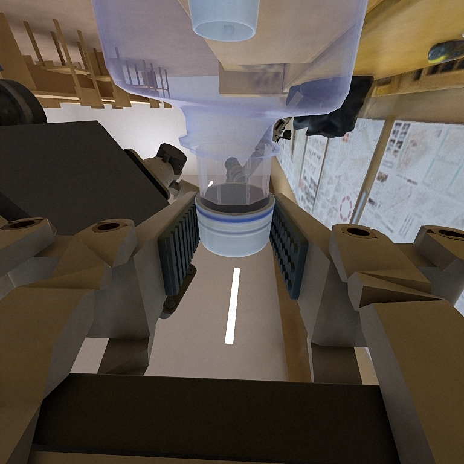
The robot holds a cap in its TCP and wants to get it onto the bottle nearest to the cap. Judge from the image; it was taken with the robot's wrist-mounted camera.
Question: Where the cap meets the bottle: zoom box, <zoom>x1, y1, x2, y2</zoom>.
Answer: <zoom>180, 120, 310, 250</zoom>
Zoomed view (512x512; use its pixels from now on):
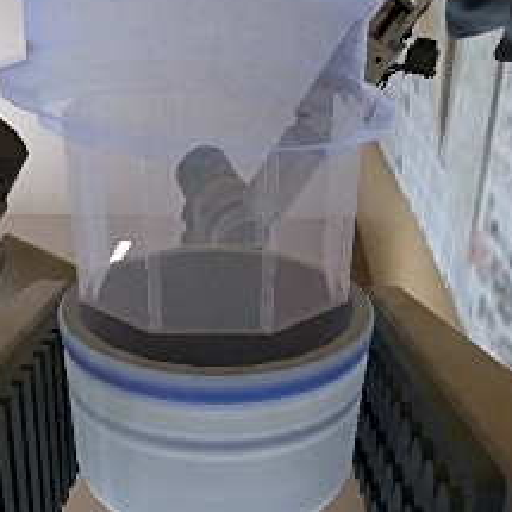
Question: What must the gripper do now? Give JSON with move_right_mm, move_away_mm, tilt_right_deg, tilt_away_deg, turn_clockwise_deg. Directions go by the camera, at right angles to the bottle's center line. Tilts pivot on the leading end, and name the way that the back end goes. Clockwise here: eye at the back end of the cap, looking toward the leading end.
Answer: {"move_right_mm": 0.0, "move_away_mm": -1.6, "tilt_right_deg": 1, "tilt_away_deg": -2, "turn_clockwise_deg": 0}
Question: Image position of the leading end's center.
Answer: [216, 300]
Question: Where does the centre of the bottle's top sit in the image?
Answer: [215, 282]
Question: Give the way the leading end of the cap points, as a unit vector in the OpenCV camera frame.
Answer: [0.00, -0.83, -0.56]
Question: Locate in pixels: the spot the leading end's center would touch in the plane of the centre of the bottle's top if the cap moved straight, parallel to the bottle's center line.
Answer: [216, 277]
